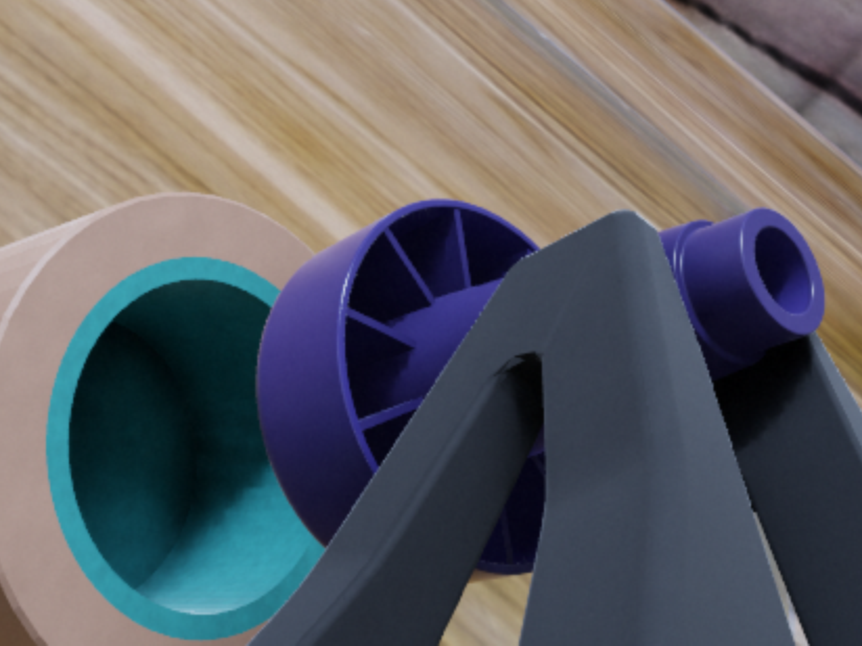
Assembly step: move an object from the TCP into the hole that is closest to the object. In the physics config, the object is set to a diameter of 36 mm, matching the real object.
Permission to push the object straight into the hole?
No. Swing the object's back end 7 deg down in the image, pivoting on its leading end. Then guide it straight in.
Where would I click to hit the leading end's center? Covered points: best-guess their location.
(384, 411)
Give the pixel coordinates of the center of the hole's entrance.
(209, 440)
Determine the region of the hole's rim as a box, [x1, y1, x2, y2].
[68, 279, 331, 613]
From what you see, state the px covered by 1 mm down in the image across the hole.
8.6
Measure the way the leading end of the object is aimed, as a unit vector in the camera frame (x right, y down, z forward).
[-0.62, 0.41, 0.67]
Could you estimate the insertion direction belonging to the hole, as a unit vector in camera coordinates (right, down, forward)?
[-0.66, 0.28, 0.70]
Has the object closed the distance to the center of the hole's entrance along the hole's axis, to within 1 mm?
no
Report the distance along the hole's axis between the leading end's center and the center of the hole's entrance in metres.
0.0316 m
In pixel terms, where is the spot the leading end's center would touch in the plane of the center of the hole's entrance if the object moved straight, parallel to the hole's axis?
(205, 437)
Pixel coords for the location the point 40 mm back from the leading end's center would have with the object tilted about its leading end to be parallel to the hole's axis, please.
(709, 366)
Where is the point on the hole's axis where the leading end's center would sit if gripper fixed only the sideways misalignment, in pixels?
(388, 415)
